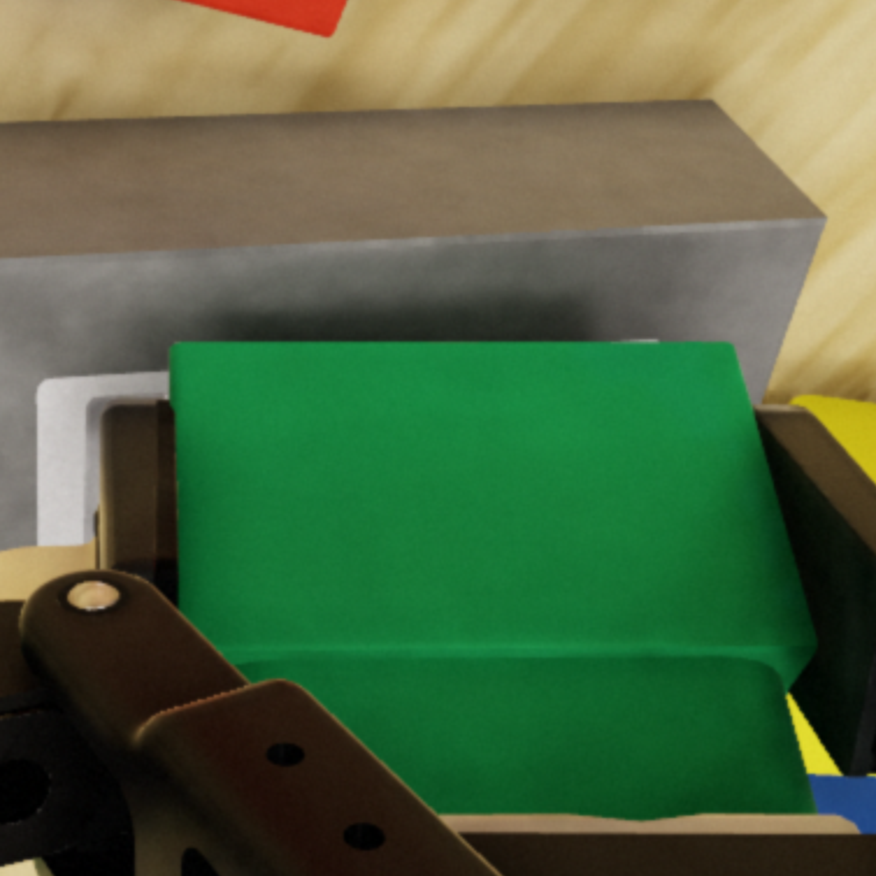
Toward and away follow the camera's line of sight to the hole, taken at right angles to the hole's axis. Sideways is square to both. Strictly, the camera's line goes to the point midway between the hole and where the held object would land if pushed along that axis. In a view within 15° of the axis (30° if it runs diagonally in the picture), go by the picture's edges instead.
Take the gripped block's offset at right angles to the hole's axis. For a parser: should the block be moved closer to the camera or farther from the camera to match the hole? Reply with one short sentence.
It should be moved farther from the camera.

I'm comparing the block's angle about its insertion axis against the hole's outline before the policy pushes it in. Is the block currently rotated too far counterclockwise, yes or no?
Yes.

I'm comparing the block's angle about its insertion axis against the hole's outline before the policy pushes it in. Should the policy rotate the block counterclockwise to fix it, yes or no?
No.

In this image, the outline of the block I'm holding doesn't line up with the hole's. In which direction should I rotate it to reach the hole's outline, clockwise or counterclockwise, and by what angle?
Clockwise, 4°.

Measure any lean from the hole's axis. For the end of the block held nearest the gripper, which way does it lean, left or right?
left

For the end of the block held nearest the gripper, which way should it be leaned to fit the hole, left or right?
right

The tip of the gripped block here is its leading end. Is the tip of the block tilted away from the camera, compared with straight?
No

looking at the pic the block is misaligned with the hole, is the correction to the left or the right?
to the left
